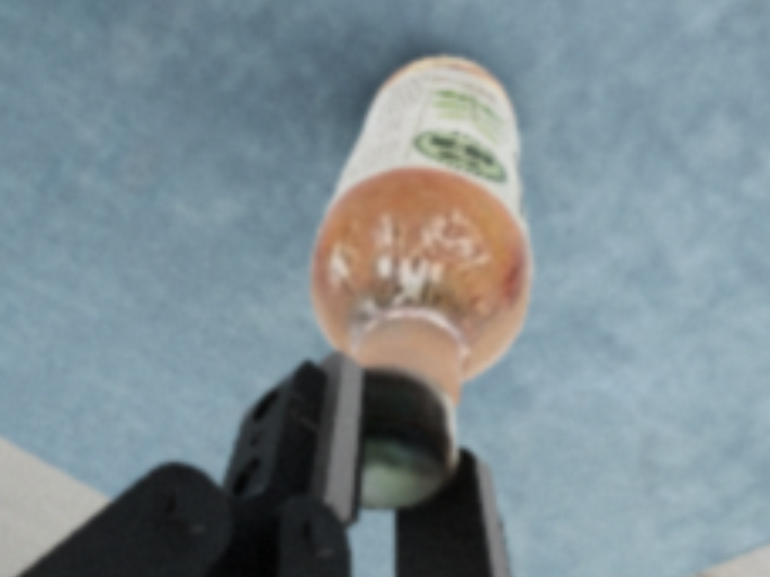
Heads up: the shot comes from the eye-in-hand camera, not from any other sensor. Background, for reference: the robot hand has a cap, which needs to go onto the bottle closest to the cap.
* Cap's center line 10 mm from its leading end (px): [382, 451]

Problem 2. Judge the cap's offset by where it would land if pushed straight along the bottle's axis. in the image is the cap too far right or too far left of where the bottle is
too far left

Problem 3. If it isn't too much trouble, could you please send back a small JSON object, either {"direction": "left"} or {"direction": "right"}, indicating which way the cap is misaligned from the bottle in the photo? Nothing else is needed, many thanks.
{"direction": "left"}
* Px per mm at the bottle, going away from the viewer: 3.2
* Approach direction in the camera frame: [0.09, -0.57, 0.82]

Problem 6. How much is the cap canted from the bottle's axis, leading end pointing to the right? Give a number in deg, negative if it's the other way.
-4

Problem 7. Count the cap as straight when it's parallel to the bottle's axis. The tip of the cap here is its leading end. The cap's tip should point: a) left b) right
b
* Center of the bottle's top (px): [404, 390]
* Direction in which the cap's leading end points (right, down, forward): [0.01, -0.59, 0.80]
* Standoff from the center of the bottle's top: 12 mm
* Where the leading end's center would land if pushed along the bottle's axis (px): [391, 379]
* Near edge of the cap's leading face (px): [392, 363]

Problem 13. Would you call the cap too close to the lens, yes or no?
Yes

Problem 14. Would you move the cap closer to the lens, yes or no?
No
